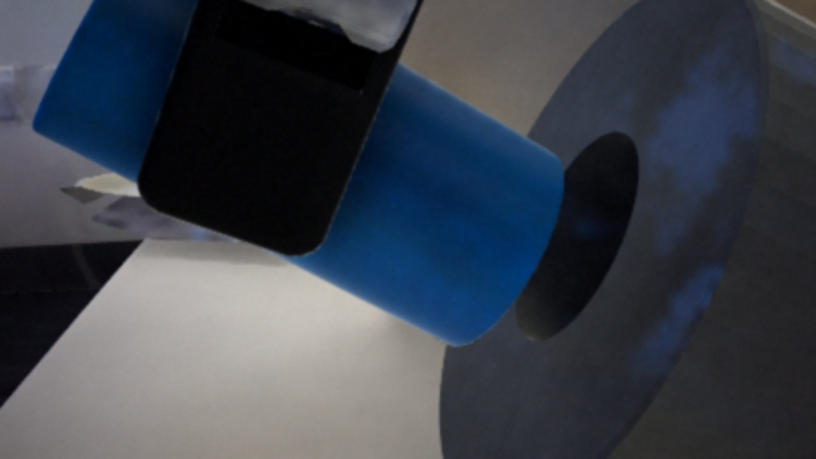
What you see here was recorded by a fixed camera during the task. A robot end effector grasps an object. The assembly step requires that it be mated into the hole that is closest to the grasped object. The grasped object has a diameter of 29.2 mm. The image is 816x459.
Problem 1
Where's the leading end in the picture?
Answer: [501, 249]
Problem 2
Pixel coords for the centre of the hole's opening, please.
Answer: [573, 234]
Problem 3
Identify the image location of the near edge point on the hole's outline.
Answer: [617, 252]
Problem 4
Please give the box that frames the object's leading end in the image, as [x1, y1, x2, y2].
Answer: [442, 154, 566, 348]
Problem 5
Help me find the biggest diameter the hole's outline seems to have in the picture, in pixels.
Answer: 226
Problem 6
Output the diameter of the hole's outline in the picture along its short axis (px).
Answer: 87
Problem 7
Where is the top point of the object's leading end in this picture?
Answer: [553, 154]
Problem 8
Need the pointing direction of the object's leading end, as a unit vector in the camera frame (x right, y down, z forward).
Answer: [0.84, 0.46, 0.28]
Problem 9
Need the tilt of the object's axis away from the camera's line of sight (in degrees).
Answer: 70
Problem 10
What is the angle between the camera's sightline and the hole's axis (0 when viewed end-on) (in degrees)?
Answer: 68
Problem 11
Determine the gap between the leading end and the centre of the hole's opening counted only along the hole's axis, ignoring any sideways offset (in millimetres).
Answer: 16.5
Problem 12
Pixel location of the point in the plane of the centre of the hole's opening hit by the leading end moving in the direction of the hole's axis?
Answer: [603, 294]
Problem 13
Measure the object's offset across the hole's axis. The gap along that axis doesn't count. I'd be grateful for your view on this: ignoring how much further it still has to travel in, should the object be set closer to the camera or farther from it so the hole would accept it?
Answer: farther
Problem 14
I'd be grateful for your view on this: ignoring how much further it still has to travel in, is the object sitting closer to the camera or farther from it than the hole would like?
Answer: closer
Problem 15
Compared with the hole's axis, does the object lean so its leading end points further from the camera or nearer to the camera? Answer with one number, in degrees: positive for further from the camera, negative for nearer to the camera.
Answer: 1
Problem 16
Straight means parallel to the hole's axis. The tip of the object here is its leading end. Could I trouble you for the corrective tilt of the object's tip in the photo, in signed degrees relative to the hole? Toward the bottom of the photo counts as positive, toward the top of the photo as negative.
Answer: -5°
